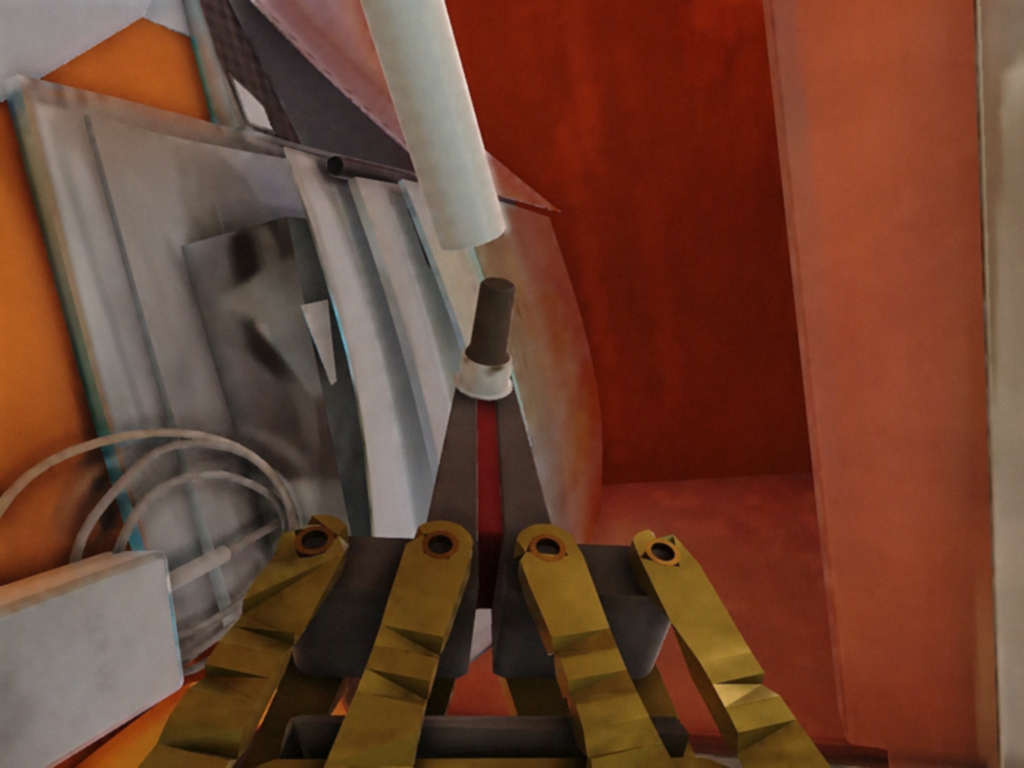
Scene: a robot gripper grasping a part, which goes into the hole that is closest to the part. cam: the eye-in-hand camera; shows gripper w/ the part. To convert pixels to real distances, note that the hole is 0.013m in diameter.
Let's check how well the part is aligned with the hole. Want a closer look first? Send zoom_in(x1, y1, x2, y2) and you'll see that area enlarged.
zoom_in(360, 150, 630, 420)
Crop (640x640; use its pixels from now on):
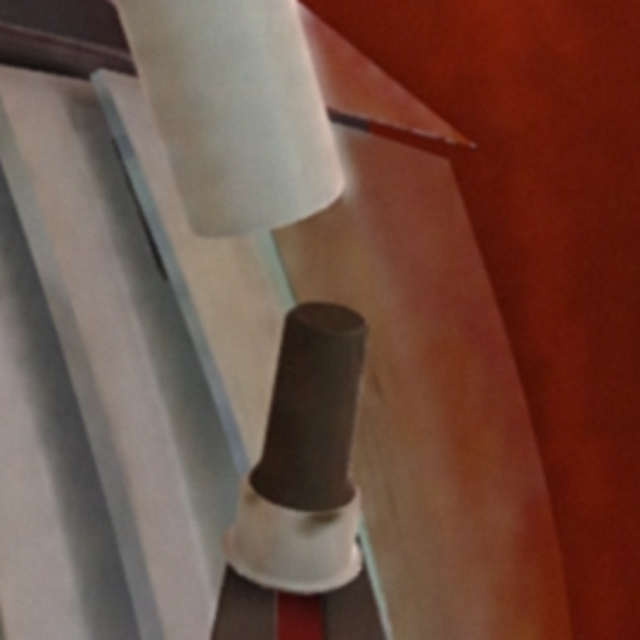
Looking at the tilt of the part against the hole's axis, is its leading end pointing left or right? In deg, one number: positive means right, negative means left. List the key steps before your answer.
Leading end at [328, 316]
20 mm back along its center line: [301, 495]
If it were straight, that would be at [380, 494]
The difference has a component of 76.8 px left
At about 9.63 px/mm, that's 76.8 / 9.63 = 8.0 mm
Its back end leans asin(8.0 / 20) = 24° that way, so its leading end points right
Answer: 24
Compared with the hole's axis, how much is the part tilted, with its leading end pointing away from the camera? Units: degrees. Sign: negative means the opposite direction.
-5
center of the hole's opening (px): [267, 207]
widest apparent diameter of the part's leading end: 87 px
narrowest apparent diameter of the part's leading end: 33 px
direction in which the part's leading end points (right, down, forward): [0.15, -0.84, -0.53]
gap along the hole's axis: 11.7 mm
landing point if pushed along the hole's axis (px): [293, 199]
